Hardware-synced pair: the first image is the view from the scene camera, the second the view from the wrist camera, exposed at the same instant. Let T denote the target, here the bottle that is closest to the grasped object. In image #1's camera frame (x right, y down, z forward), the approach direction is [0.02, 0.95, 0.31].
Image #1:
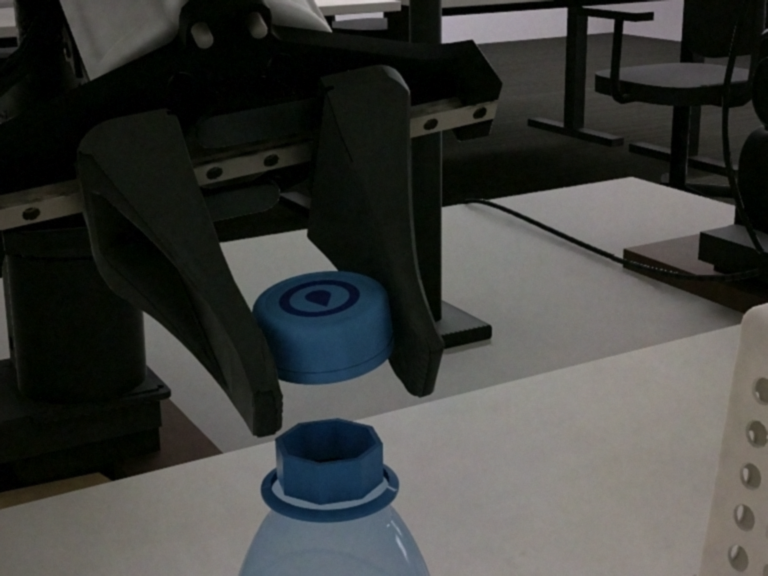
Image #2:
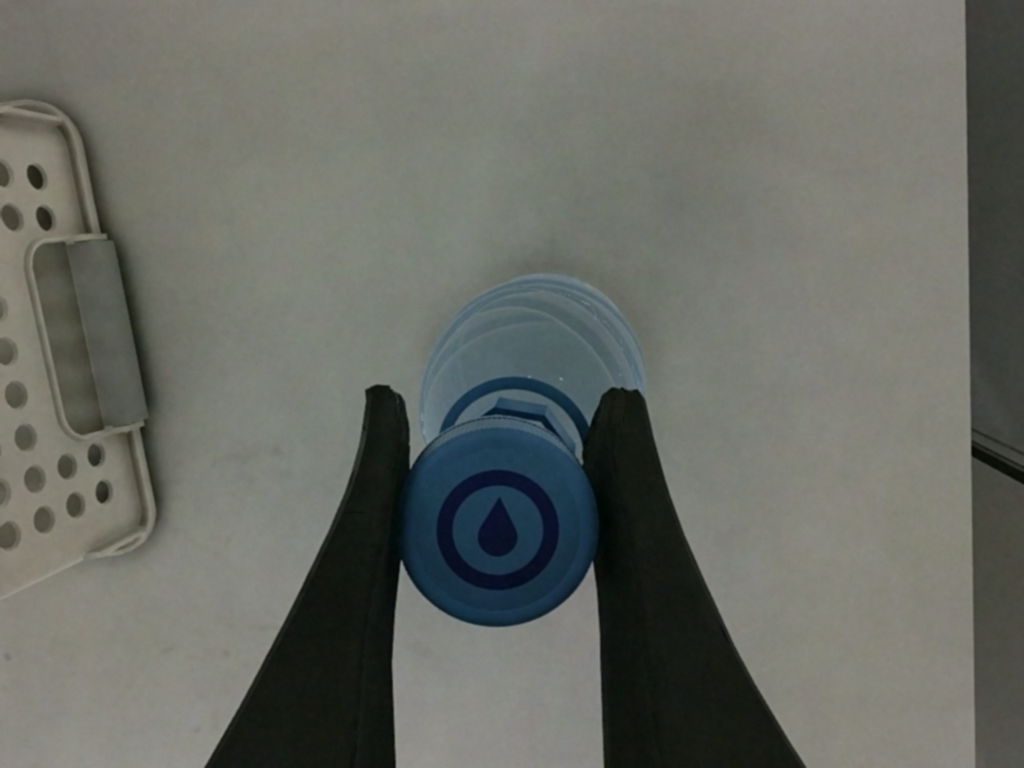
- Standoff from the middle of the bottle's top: 22.7 mm
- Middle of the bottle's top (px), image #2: x=509, y=470
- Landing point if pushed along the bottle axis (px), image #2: x=509, y=471
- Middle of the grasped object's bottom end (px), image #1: x=325, y=350
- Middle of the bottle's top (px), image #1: x=329, y=441
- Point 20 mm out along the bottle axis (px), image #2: x=498, y=502
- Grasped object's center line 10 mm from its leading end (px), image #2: x=497, y=524
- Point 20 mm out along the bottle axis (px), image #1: x=326, y=361
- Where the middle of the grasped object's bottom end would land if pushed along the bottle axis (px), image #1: x=328, y=440
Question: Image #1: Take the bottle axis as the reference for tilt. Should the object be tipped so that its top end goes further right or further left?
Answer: right
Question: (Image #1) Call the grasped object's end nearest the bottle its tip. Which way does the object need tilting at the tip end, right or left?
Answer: Left
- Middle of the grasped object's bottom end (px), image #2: x=496, y=509
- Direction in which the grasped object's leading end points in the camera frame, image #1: [0.09, 0.90, 0.44]
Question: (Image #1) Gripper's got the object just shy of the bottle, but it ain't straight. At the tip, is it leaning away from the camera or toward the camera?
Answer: Away
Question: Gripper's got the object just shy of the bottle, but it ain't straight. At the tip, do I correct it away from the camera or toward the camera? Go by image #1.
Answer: Toward
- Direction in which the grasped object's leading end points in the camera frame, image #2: [-0.03, -0.08, 1.00]
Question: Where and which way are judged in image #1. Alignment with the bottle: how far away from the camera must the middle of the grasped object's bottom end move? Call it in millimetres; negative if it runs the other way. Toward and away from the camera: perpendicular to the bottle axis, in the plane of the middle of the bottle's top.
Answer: -0.3
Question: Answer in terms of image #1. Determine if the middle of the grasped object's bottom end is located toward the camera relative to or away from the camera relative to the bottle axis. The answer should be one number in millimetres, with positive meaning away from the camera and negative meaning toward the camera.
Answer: 0.3
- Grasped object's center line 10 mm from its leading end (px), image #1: x=321, y=311
